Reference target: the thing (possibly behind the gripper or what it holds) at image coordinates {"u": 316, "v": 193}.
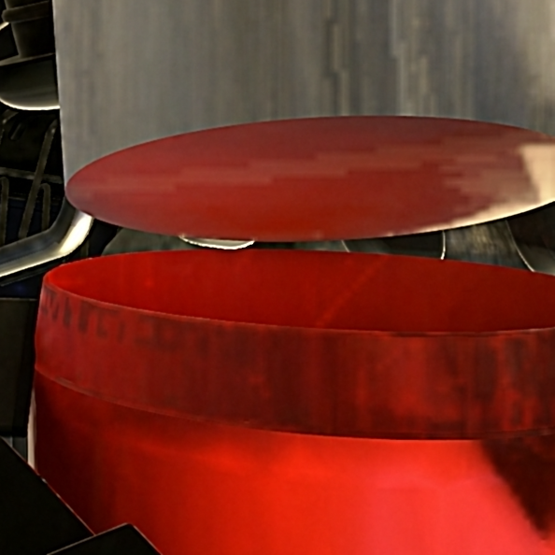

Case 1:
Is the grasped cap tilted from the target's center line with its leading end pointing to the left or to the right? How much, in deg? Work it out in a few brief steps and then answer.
Leading end at (322, 280)
30 mm back along its center line: (320, 516)
If it were straight, that would be at (340, 531)
The difference has a component of 20.0 px to the left
At about 8.28 px/mm, that's 20.0 / 8.28 = 2.4 mm
Its back end leans asin(2.4 / 30) = 5° that way, so its leading end points to the right
Final answer: 5 deg right

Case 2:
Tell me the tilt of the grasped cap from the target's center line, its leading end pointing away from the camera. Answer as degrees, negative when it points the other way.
-17
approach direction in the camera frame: [0.00, -0.94, 0.34]
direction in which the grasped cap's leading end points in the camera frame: [0.02, -1.00, 0.04]
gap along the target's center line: 11.2 mm
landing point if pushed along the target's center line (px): (315, 194)
